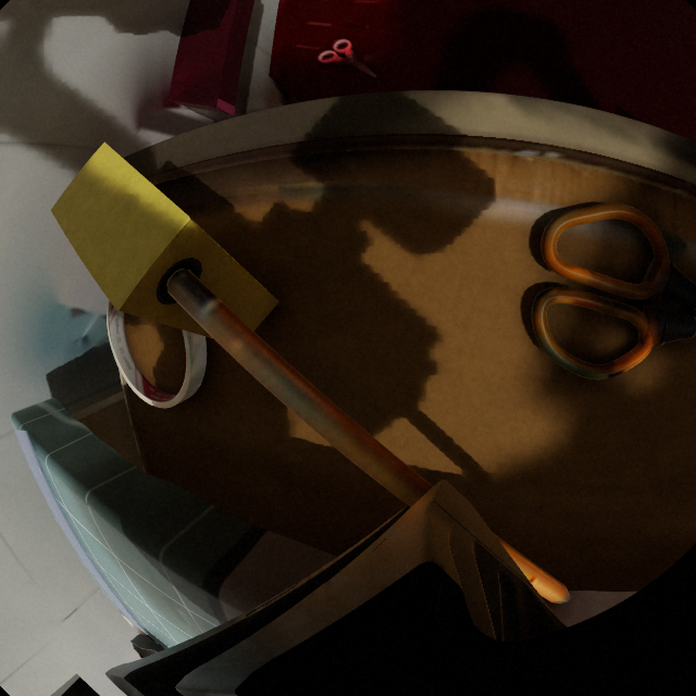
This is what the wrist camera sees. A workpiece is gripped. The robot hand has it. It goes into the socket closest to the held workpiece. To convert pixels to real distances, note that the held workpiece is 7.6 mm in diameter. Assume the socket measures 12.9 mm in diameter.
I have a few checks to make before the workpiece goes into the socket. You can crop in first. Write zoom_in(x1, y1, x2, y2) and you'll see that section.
zoom_in(100, 200, 260, 360)
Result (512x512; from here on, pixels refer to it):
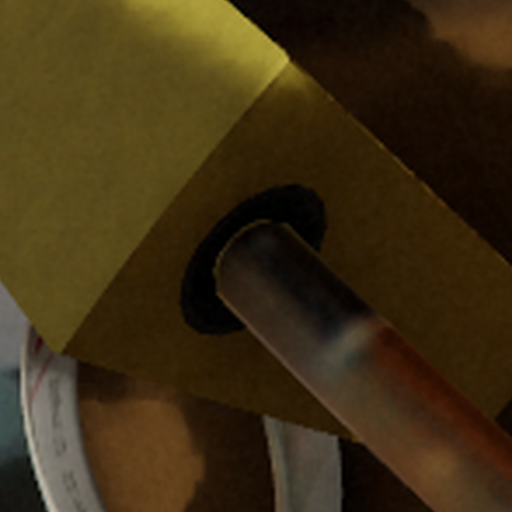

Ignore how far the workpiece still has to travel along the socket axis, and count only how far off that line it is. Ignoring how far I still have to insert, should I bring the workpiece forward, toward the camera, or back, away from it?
I should bring it back.

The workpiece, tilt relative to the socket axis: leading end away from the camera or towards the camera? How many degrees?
7.7° towards

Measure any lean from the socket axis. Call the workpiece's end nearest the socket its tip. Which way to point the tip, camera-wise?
Away from the camera.

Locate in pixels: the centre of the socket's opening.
[255, 262]

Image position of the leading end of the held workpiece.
[241, 248]

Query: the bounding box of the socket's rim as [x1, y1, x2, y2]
[190, 195, 316, 325]

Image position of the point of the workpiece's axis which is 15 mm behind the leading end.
[370, 376]

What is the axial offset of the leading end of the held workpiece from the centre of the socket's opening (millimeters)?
1.5

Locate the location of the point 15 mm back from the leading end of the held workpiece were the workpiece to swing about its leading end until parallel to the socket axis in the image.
[361, 370]

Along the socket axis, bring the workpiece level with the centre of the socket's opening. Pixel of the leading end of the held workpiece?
[231, 238]
